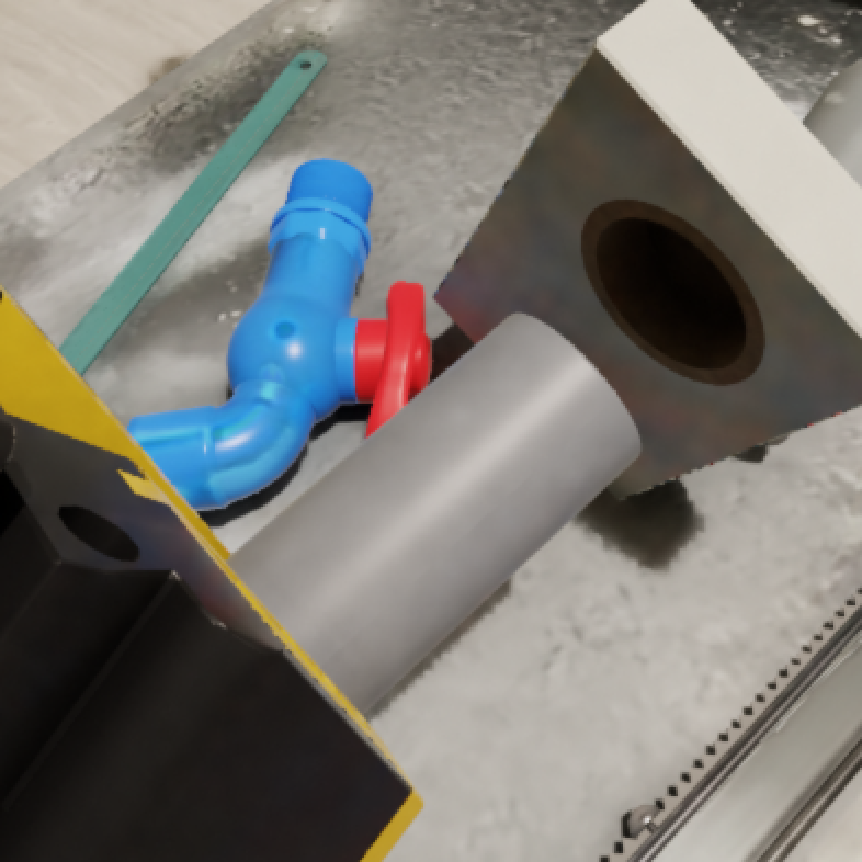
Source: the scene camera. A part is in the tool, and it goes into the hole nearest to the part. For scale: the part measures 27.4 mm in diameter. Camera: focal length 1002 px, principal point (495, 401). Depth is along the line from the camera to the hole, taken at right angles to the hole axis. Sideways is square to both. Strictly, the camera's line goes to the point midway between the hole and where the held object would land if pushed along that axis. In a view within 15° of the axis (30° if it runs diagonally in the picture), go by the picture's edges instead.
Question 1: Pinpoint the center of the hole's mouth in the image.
(667, 296)
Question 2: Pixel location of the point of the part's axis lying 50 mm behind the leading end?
(305, 627)
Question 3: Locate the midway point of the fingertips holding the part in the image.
(283, 695)
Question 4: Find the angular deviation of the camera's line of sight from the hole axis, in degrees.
57°
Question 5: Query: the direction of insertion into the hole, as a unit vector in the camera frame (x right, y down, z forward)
[0.68, -0.63, 0.37]
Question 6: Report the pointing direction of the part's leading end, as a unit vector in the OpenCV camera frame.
[0.73, -0.64, 0.22]
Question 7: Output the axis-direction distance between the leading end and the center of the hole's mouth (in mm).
21.3 mm
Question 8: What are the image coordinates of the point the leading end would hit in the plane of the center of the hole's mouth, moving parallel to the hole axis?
(664, 299)
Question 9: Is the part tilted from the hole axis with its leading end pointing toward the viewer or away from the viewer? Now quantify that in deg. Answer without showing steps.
toward, 9°
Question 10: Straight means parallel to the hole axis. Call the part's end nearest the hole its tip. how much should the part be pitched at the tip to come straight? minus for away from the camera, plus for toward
-9°
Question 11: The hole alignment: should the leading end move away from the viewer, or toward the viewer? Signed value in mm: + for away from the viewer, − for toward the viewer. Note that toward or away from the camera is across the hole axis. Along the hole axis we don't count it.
-1.0
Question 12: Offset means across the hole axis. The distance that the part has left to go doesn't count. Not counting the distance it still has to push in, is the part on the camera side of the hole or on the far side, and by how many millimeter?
On the far side, 1.0 mm.
